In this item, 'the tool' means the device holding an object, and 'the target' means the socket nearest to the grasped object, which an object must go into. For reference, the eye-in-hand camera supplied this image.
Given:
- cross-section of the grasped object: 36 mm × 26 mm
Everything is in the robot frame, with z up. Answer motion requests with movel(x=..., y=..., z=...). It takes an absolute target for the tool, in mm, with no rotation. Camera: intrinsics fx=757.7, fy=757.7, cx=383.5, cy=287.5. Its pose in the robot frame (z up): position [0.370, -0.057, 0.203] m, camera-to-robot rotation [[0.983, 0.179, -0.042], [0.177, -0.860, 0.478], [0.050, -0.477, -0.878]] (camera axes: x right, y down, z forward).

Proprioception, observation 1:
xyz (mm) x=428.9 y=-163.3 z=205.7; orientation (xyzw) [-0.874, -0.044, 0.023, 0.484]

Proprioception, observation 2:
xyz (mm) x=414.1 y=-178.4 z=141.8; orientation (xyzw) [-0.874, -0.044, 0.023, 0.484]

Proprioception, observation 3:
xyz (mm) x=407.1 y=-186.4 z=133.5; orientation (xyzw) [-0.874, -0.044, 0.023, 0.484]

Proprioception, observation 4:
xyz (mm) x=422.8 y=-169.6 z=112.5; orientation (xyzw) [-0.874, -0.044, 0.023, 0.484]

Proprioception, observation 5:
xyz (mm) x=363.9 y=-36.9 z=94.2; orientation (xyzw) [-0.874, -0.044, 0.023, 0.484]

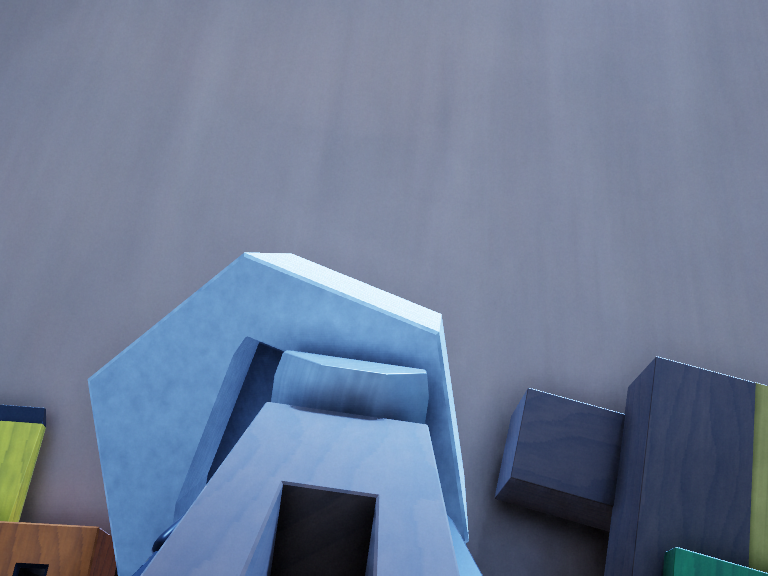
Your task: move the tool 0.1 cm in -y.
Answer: movel(x=363.9, y=-37.9, z=94.2)

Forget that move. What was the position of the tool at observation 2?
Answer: x=414.1 y=-178.4 z=141.8

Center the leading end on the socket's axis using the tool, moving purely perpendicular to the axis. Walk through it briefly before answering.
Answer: Now at x=363.9 y=-36.9 z=94.2
Move by x=-12.1 y=-2.3 z=-1.9
x: 363.9 - 12.1 = 351.8
y: -36.9 - 2.3 = -39.2
z: 94.2 - 1.9 = 92.3
Answer: movel(x=351.8, y=-39.2, z=92.3)
